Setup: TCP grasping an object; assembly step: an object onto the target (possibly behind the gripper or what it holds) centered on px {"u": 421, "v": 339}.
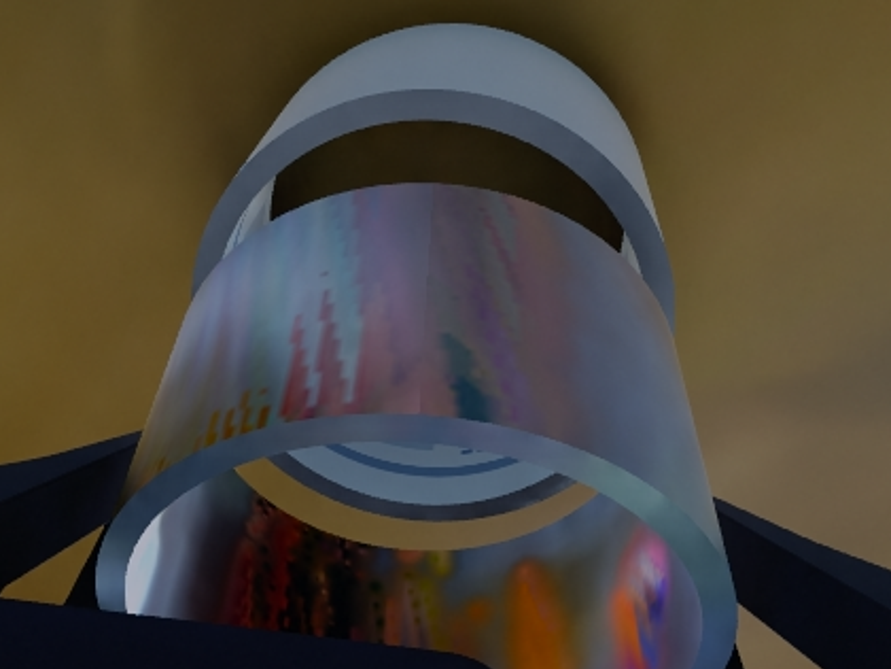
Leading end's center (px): (417, 409)
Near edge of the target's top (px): (466, 88)
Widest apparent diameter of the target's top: 483 px
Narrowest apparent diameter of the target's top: 430 px
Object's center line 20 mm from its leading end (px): (411, 496)
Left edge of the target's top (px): (189, 300)
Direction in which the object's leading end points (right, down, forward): [0.12, -0.72, 0.68]
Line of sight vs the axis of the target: 29.4°
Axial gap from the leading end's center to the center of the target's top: 13.4 mm
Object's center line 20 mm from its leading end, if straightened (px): (404, 481)
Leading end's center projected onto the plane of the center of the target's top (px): (424, 369)

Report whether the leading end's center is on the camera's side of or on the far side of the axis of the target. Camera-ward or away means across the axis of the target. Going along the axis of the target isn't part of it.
Far side

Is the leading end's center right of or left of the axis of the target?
Right

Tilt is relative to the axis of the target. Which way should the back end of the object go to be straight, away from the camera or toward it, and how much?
Toward the camera, 8.2 degrees.

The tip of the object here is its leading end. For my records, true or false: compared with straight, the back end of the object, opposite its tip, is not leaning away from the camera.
False

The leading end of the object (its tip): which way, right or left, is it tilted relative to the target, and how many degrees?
Left, 4.2°

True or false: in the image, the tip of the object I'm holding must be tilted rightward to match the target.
True
